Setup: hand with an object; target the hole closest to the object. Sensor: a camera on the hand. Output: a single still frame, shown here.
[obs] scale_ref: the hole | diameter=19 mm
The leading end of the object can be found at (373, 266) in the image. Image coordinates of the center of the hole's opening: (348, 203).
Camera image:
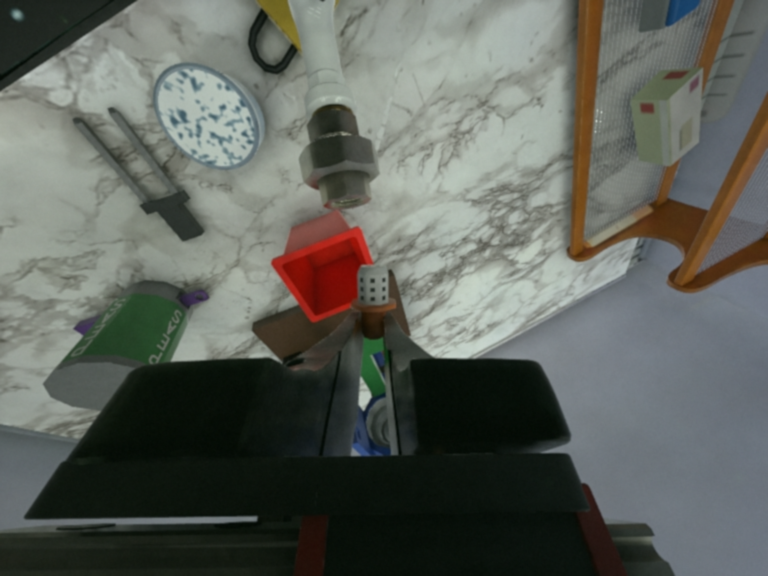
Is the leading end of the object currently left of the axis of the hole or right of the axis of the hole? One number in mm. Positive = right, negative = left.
7.3
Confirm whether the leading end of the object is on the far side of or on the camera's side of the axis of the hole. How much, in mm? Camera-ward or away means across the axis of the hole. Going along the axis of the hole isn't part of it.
Unclear from this view: somewhere between 11.0 mm to the camera's side and 1.0 mm to the camera's side. A closer look or another angle would help.
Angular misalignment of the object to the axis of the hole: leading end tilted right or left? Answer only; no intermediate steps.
Right
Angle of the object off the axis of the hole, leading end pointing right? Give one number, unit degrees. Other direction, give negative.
10
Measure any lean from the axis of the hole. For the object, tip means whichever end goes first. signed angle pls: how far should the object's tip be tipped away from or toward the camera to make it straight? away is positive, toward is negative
+5°
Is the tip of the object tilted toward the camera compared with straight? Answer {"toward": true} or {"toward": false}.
{"toward": true}
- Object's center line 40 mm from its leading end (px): (373, 333)
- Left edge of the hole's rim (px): (331, 206)
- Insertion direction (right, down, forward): [-0.18, -0.98, -0.11]
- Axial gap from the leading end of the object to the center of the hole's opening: 36.4 mm
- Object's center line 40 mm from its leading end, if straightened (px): (385, 333)
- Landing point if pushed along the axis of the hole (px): (360, 200)
